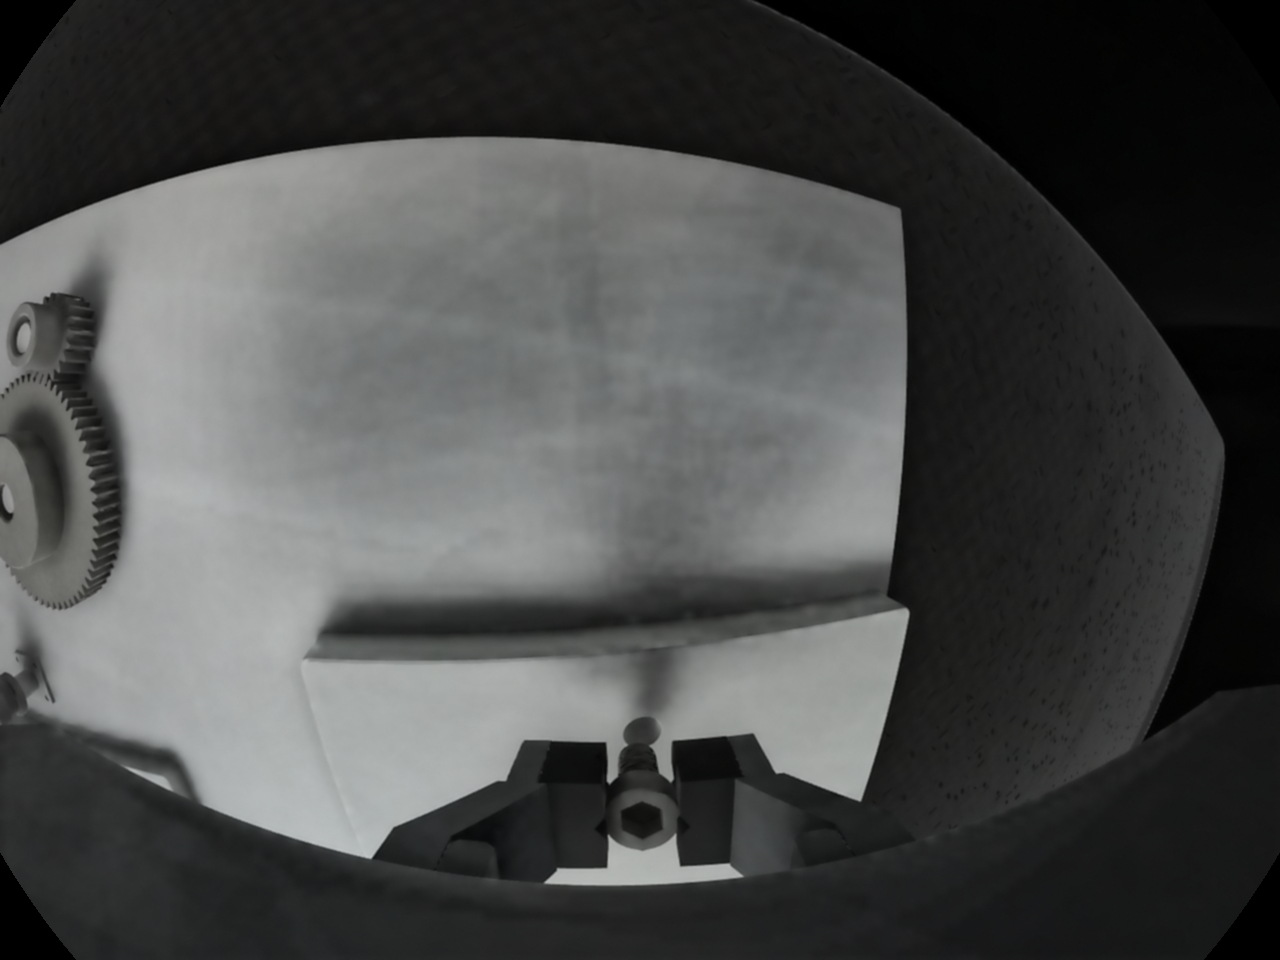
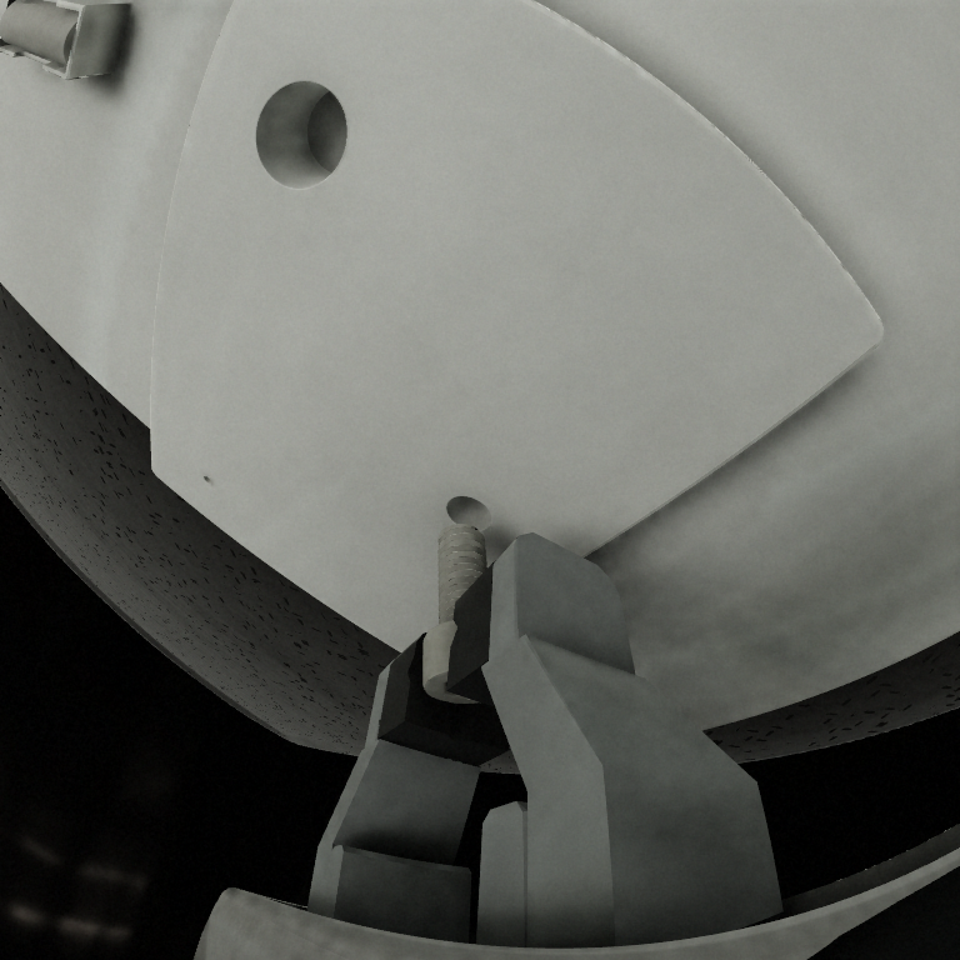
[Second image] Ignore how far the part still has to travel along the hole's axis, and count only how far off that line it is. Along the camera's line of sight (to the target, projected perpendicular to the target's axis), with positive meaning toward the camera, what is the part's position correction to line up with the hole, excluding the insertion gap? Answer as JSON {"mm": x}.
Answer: {"mm": -3}

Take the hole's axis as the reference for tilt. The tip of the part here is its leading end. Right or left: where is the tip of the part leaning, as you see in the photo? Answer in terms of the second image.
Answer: left

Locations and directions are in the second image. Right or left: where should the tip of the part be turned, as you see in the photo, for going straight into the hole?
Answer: right

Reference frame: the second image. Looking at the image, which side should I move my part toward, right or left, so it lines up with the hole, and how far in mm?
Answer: Left, 1 mm

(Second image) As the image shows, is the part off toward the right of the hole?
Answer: Yes

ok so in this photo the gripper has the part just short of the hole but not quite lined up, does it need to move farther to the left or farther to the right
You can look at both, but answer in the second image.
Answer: farther to the left

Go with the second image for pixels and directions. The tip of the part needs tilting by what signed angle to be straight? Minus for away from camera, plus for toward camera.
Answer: +7°

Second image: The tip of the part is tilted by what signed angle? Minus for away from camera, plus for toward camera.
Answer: -7°
